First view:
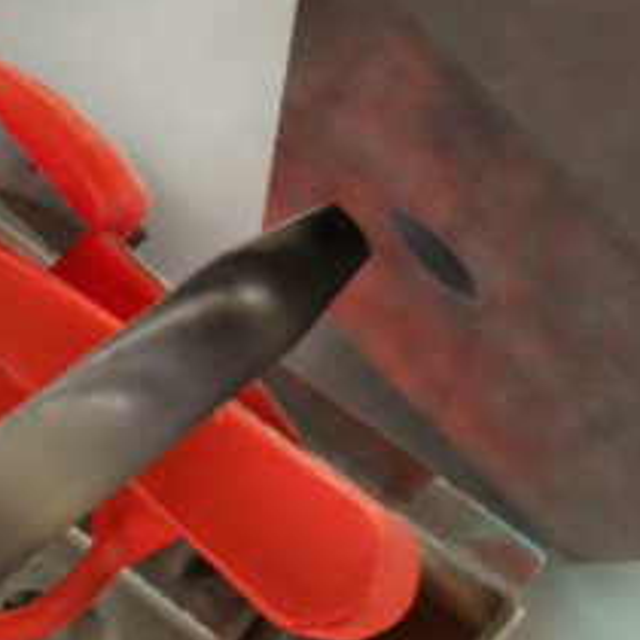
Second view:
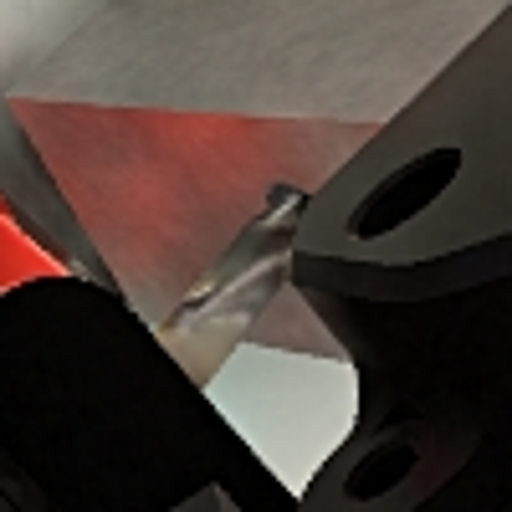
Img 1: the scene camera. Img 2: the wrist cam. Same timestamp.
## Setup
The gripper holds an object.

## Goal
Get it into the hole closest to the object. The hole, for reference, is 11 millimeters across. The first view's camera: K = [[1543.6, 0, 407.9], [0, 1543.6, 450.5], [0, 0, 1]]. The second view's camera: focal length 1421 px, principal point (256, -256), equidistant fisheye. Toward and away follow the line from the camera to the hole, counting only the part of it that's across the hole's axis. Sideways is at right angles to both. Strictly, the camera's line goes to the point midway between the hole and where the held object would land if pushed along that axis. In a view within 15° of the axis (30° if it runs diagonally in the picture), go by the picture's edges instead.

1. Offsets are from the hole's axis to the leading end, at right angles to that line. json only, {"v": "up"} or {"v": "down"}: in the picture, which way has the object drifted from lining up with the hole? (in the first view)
{"v": "up"}
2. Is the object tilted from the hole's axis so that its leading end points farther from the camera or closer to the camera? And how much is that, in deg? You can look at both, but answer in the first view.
farther, 8°
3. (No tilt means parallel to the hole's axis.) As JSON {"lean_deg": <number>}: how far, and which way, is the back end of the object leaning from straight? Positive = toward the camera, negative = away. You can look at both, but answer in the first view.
{"lean_deg": 8}
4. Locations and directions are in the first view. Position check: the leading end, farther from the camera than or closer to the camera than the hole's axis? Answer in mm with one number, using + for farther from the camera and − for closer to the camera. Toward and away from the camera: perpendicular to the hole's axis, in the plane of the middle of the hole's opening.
-7.2
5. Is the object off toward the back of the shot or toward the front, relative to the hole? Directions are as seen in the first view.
Toward the front
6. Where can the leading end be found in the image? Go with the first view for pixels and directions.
(347, 230)
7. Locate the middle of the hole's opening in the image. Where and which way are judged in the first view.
(434, 255)
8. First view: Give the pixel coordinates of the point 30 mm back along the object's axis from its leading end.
(67, 449)
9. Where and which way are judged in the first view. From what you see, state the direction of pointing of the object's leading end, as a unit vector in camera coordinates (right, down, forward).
[0.73, -0.62, 0.29]
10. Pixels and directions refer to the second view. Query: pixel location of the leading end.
(298, 209)
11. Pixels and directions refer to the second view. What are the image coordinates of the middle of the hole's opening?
(297, 209)
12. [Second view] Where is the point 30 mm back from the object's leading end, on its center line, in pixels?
(198, 337)
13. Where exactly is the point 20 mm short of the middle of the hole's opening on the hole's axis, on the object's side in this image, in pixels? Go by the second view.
(226, 295)
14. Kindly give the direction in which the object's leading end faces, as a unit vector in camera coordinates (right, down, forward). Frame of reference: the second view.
[0.47, -0.36, 0.80]
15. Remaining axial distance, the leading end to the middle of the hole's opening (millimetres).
5.9 mm
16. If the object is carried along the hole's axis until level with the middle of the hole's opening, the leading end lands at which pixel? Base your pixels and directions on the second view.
(319, 184)
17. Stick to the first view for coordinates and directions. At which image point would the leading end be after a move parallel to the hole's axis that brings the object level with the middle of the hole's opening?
(395, 184)
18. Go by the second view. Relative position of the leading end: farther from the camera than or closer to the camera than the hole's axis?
closer
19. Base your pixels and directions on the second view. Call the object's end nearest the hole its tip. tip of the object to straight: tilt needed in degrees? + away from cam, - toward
-9°
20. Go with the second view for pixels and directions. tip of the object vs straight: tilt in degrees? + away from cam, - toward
+9°
